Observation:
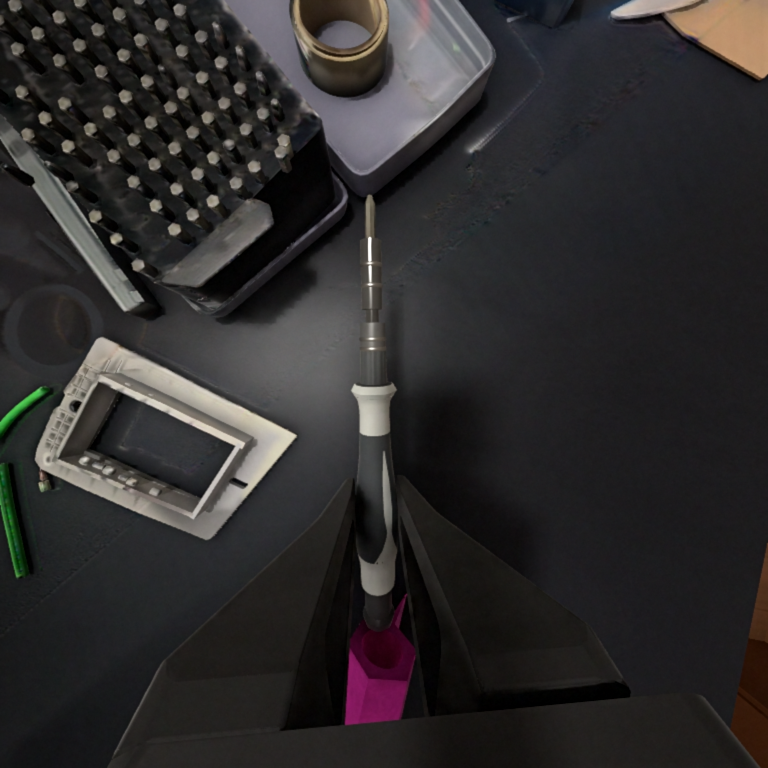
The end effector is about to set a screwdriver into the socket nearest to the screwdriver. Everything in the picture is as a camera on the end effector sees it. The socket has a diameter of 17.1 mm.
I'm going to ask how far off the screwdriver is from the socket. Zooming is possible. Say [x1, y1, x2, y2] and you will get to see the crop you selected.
[310, 470, 550, 710]
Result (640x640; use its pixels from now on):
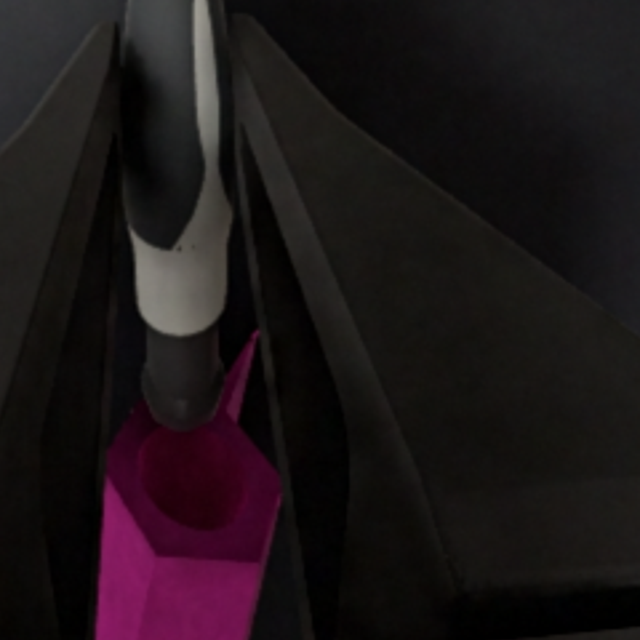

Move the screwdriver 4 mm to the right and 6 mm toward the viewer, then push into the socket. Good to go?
Not yet. Tilt the screwdriver's back end 11 degrees to the right and 15 degrees away from the viewer, pivoting on its leading end. Then make that move, and push it straight in.

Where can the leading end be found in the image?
x=183, y=392

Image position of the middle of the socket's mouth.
x=193, y=472

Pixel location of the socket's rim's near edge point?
x=182, y=525

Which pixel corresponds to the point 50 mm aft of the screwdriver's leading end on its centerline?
x=177, y=113

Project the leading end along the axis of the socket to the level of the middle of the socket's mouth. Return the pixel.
x=175, y=428
